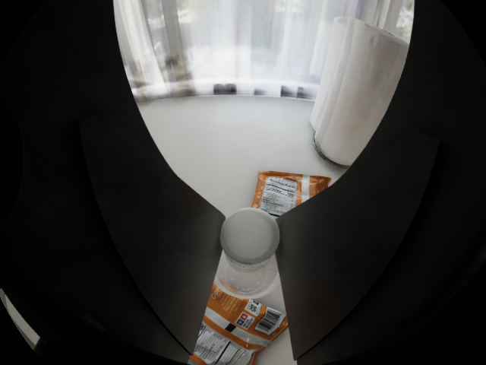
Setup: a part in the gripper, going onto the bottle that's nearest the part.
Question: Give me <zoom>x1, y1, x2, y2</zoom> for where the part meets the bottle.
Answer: <zoom>200, 200, 300, 300</zoom>
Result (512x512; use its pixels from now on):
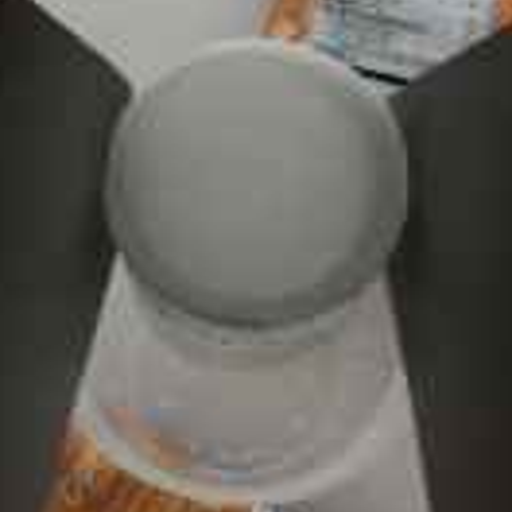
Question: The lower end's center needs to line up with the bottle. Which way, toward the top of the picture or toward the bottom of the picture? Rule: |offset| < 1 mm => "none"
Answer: none
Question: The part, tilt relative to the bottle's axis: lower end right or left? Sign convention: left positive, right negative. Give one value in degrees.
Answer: -0.6
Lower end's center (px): (254, 212)
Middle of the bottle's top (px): (248, 250)
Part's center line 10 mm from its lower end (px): (256, 188)
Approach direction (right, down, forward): [0.00, 0.54, 0.84]
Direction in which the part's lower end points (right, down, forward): [0.01, 0.52, 0.85]
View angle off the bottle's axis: 12.5 deg
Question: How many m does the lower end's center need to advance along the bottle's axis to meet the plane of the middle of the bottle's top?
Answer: Can't tell exactly when looking along the axis: roughly 0.0140 to 0.0260 m. A look from the side would help.
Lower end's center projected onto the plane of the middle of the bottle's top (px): (249, 245)
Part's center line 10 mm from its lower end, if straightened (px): (258, 186)
